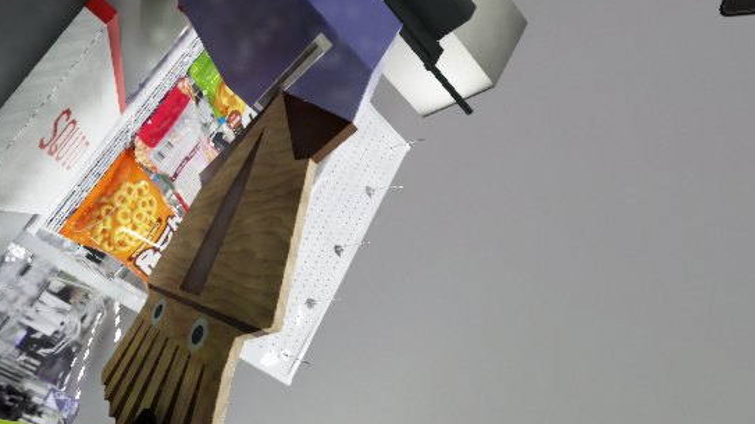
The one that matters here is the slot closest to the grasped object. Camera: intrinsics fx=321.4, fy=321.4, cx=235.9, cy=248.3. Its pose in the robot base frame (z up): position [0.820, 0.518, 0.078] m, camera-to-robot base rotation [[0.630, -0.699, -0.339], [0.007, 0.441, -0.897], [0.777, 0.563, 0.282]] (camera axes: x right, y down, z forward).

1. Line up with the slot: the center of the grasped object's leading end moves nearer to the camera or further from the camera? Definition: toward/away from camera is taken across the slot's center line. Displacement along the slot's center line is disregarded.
Further

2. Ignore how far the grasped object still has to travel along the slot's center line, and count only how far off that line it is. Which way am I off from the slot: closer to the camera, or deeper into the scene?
Closer to the camera.

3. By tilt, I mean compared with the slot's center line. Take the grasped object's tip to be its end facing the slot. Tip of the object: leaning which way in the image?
Left

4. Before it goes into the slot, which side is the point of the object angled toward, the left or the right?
It's angled toward the left.

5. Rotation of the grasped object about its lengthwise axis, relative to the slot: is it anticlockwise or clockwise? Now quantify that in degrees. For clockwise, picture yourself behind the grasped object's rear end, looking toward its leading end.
12 degrees clockwise

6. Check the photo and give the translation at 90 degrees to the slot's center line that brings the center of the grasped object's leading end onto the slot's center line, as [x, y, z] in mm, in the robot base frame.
[-4.3, -6.7, -2.7]

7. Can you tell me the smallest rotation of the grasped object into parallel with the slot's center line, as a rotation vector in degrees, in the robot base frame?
[-4, -7, 3]

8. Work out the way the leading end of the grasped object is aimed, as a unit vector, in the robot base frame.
[0.80, -0.58, -0.14]

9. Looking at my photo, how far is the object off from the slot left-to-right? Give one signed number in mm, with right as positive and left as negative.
+3.7 mm

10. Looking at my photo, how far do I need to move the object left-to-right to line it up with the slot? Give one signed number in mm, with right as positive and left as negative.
-3.7 mm

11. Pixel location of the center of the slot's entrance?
[285, 80]

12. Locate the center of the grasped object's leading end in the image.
[284, 92]

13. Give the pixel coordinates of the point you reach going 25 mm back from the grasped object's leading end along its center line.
[268, 127]

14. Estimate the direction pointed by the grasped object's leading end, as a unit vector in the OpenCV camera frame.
[0.39, -0.89, 0.21]

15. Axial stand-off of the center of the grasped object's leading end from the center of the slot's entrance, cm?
1.25 cm

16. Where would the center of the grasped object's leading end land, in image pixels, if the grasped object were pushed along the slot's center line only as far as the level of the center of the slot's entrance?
[295, 77]

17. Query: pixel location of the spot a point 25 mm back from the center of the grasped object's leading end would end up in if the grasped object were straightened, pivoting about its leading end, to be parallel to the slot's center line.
[262, 125]

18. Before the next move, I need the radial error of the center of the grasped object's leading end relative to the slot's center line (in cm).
0.84
